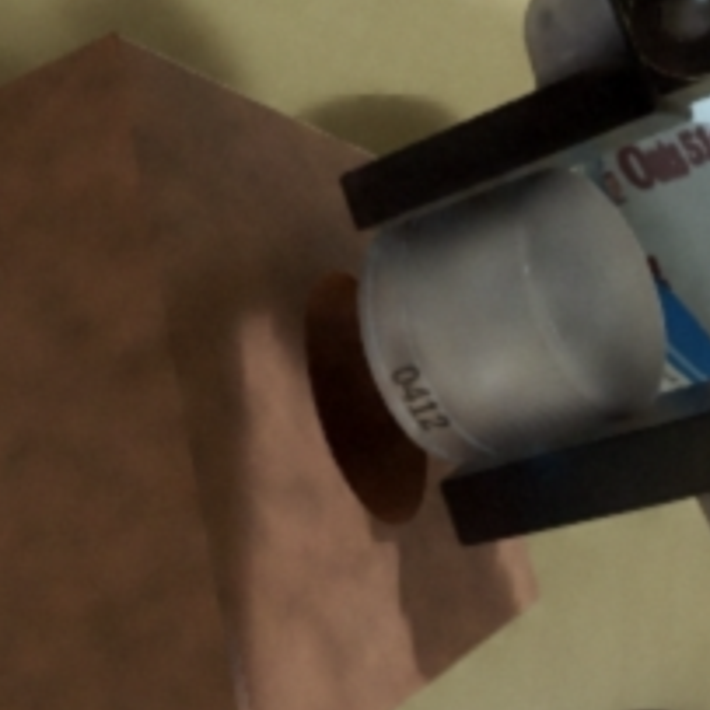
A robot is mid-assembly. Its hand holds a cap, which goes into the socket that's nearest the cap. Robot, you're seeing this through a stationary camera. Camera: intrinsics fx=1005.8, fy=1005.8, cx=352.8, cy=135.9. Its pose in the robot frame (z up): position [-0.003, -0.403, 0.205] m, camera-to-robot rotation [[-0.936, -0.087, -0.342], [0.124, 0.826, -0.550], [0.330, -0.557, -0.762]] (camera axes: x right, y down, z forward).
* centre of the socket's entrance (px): (370, 392)
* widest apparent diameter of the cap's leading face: 262 px
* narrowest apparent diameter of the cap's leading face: 148 px
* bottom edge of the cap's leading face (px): (484, 464)
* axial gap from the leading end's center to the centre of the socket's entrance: 12 mm
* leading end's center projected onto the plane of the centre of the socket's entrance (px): (361, 362)
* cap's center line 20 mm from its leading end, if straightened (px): (593, 288)
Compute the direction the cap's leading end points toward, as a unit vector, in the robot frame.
[0.45, -0.11, -0.89]
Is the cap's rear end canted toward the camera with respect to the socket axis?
yes
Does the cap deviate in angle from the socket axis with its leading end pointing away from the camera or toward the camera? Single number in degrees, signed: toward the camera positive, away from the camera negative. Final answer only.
-17
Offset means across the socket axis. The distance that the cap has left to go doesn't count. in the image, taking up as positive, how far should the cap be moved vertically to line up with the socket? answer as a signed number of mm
-4 mm
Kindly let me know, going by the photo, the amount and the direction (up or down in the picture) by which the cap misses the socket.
Up, 4 mm
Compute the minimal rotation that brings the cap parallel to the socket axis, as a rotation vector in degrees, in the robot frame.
[5, -16, 4]
